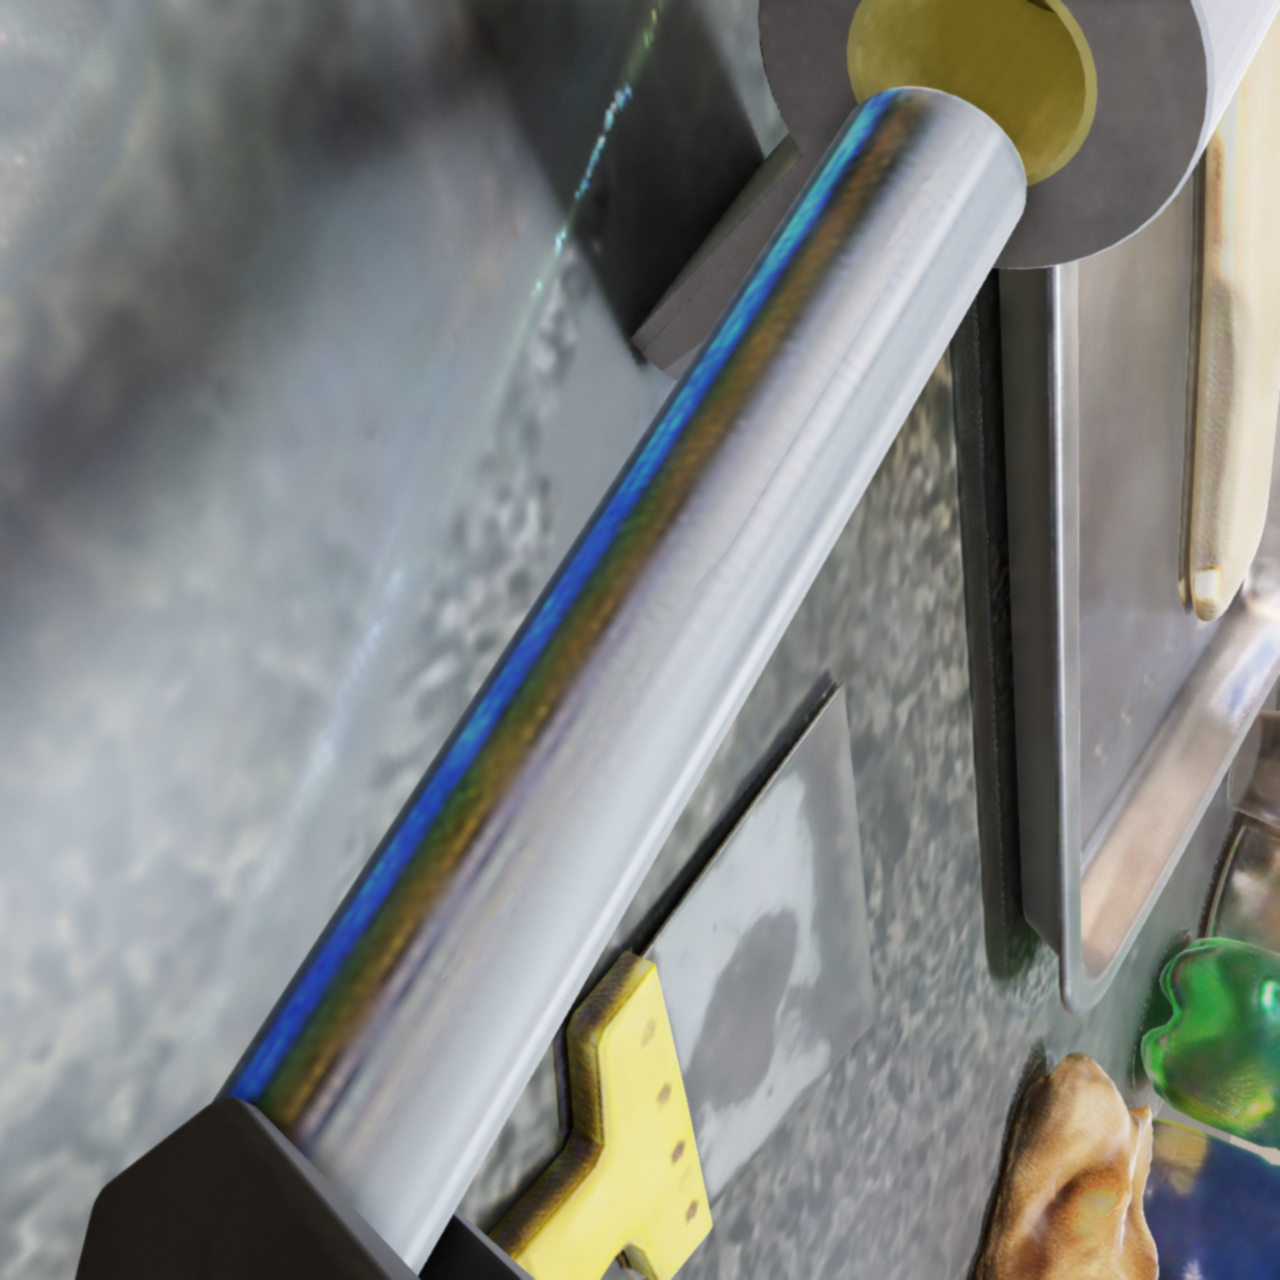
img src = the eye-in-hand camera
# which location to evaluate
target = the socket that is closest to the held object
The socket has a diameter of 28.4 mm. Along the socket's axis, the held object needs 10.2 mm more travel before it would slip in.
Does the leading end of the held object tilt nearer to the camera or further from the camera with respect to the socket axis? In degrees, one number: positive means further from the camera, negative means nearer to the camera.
-6
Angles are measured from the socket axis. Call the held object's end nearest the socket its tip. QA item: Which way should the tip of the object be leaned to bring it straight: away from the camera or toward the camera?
The tip should be leaned 6° away from the camera.
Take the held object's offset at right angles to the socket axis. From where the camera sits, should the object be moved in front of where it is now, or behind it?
in front
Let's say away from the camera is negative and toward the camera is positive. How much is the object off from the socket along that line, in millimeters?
-4 mm
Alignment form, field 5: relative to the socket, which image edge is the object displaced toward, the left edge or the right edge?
Right edge
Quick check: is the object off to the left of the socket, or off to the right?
It's off to the right.
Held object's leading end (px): (934, 166)
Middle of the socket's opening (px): (966, 80)
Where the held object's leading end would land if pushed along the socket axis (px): (969, 114)
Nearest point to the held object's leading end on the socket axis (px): (931, 132)
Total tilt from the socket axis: 6°
